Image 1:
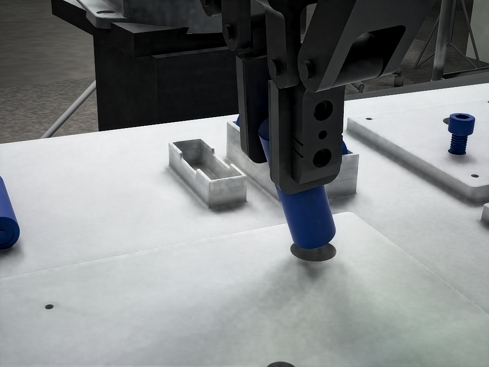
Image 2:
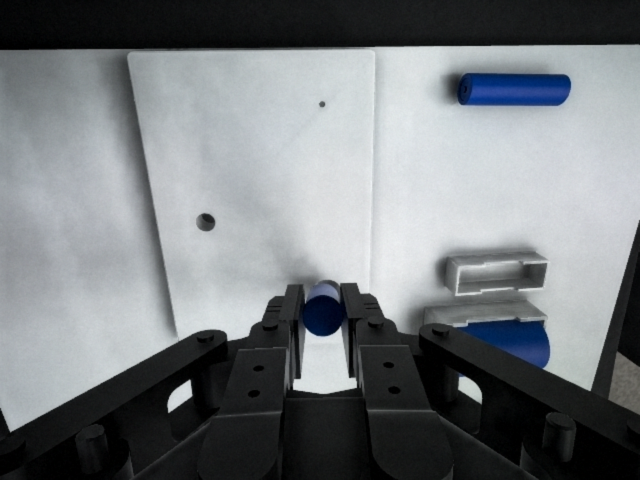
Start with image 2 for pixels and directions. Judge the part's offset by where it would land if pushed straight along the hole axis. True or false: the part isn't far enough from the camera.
True
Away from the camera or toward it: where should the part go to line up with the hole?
Away from it
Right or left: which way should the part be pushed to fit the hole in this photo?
It should be pushed to the right.
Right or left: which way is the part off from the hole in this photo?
It's off to the left.
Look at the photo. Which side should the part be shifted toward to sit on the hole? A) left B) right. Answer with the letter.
B
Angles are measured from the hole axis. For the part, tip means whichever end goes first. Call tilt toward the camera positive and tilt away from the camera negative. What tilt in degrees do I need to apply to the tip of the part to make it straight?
+22.3°
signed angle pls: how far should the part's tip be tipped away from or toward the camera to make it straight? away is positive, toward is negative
-22.3°
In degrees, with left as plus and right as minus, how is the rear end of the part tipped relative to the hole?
+1.8°
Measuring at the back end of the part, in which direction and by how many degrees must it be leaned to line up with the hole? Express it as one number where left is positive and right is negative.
-1.8°
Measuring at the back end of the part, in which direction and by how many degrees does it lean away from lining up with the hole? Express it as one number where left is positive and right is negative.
+1.8°
